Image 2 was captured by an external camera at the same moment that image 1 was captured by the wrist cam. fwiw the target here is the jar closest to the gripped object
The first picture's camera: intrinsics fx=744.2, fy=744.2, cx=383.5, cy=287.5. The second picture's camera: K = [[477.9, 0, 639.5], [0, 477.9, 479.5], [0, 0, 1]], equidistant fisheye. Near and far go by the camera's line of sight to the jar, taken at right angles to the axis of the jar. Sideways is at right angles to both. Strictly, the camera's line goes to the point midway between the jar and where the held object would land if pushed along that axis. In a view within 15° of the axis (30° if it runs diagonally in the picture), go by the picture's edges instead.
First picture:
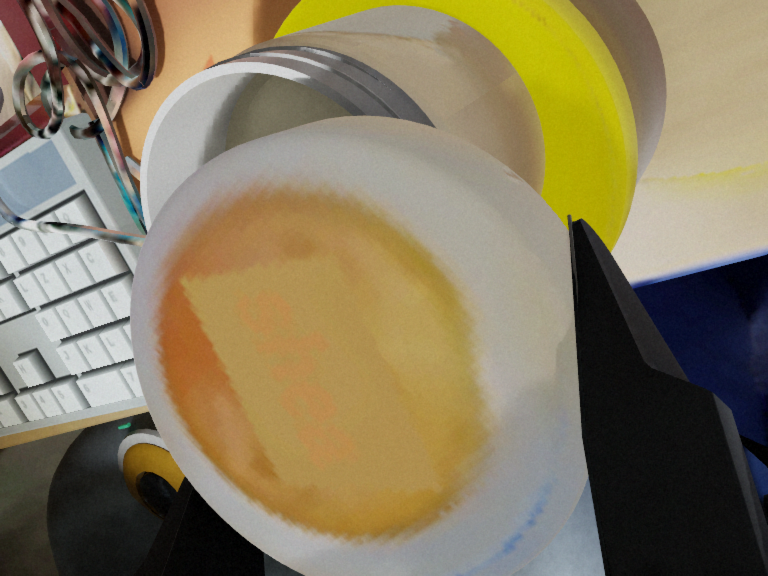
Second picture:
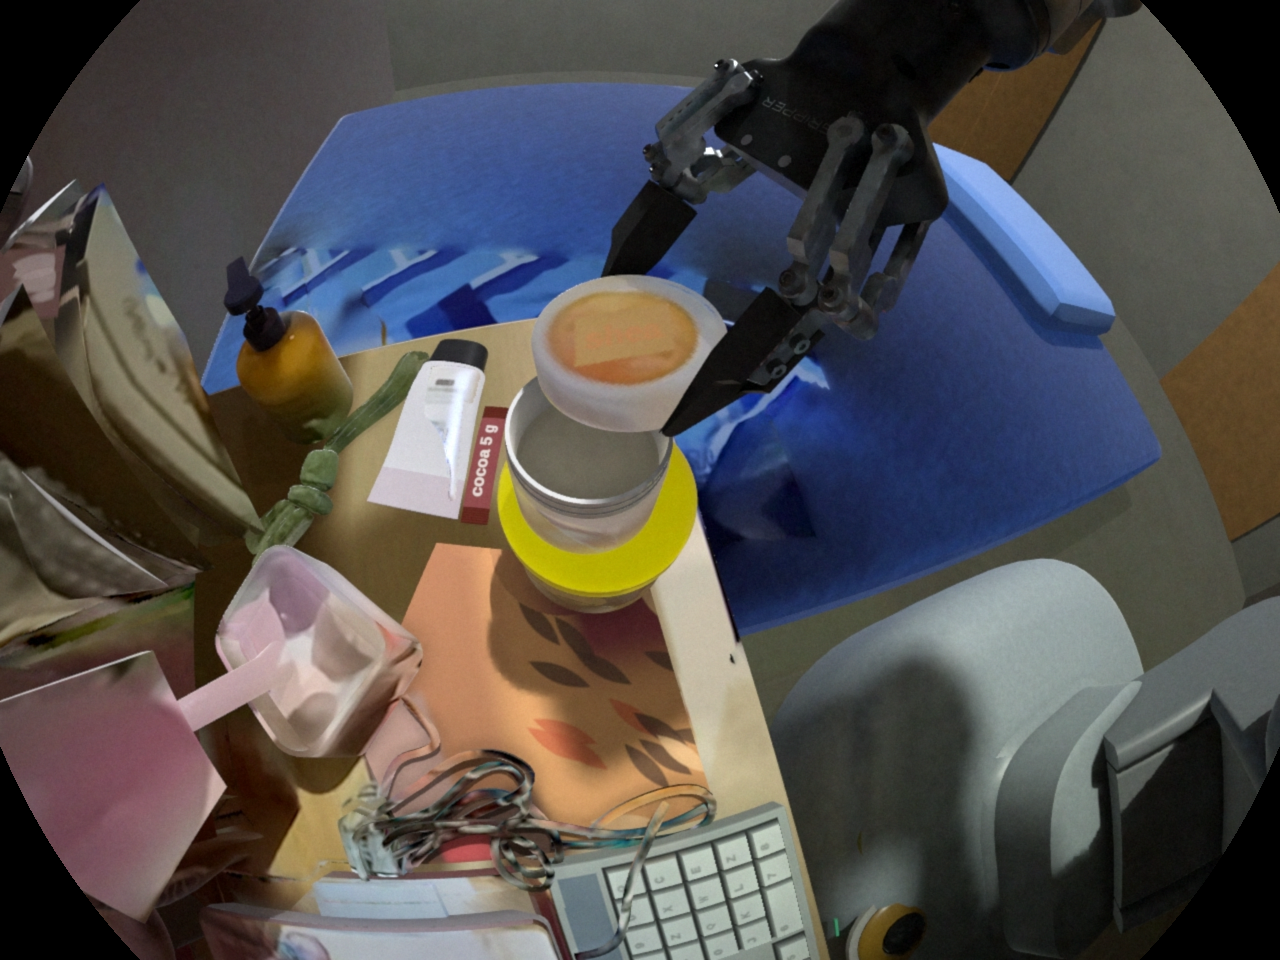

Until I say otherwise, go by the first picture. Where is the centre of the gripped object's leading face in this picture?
x=377, y=345
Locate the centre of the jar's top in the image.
x=277, y=243
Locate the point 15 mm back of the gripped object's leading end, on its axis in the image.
x=333, y=389
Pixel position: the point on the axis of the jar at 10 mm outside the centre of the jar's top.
x=242, y=267
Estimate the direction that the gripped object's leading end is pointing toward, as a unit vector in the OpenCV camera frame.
[0.39, -0.33, 0.86]
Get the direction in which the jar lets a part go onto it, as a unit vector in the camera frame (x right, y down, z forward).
[0.46, -0.44, 0.78]
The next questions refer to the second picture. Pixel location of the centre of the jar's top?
x=589, y=425
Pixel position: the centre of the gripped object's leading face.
x=629, y=359
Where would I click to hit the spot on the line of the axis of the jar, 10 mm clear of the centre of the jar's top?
x=590, y=410
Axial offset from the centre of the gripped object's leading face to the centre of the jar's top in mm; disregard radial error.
11.4 mm
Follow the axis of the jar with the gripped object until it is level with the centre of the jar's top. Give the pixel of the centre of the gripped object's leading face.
x=626, y=378
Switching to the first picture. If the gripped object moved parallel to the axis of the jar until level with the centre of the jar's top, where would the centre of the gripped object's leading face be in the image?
x=410, y=310
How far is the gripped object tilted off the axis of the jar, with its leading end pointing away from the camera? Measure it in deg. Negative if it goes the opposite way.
8
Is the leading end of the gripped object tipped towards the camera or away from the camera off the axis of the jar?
away
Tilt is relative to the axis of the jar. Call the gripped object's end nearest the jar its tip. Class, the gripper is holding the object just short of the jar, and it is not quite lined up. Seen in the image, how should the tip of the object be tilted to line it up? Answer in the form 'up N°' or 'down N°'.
up 2°
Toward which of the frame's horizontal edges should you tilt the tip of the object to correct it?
Toward the top edge
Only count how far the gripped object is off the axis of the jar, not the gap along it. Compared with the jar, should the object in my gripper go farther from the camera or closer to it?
It should go farther from the camera.
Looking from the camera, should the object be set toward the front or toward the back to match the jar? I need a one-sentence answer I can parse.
It should be set toward the back.
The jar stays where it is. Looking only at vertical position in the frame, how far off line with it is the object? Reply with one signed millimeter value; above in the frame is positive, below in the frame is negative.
-23.1 mm
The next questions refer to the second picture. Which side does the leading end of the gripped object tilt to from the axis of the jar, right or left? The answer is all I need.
right
